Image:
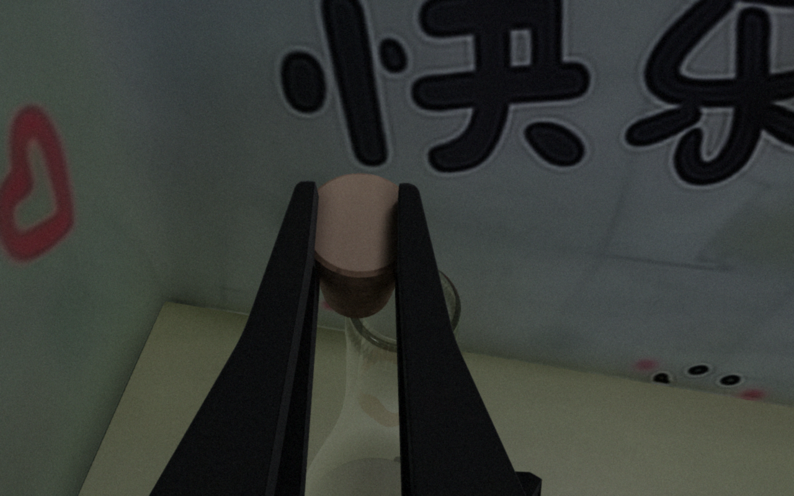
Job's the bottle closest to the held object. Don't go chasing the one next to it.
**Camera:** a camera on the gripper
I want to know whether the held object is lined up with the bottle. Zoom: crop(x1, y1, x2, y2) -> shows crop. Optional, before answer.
crop(190, 90, 480, 380)
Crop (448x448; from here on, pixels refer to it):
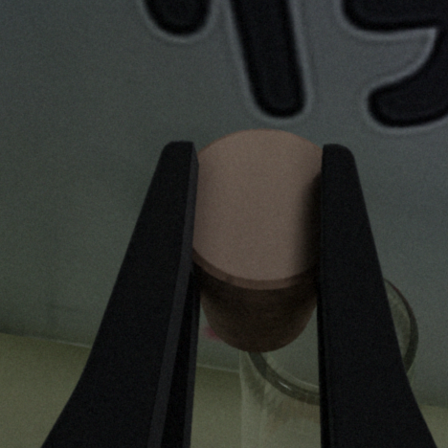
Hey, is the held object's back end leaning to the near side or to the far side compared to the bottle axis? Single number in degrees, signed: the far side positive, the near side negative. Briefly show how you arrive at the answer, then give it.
Leading end at (258, 302)
30 mm back along its center line: (262, 215)
If it were straight, that would be at (260, 176)
The difference has a component of 35.9 px to the near side
At about 5.98 px/mm, that's 35.9 / 5.98 = 6.0 mm
Its back end leans asin(6.0 / 30) = 12° that way, so its leading end points to the far side
=> -12
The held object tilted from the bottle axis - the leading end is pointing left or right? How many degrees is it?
1° left
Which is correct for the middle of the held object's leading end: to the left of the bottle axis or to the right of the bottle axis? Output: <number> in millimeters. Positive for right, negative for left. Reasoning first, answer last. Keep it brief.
Leading end at (258, 302), bottle at (332, 325)
Gap along the axis ≈ 5.0 mm
Pushed straight in, it lands at (257, 320)
Its miss has a component of 74.6 px left
Scale that way ≈ 6.35 px/mm
Offset = 74.6 / 6.35 = 11.7 mm
=> -11.7
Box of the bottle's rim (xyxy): [262, 268, 401, 386]
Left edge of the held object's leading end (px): (203, 298)
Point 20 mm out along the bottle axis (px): (341, 249)
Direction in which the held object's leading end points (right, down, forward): [-0.07, 0.43, 0.90]
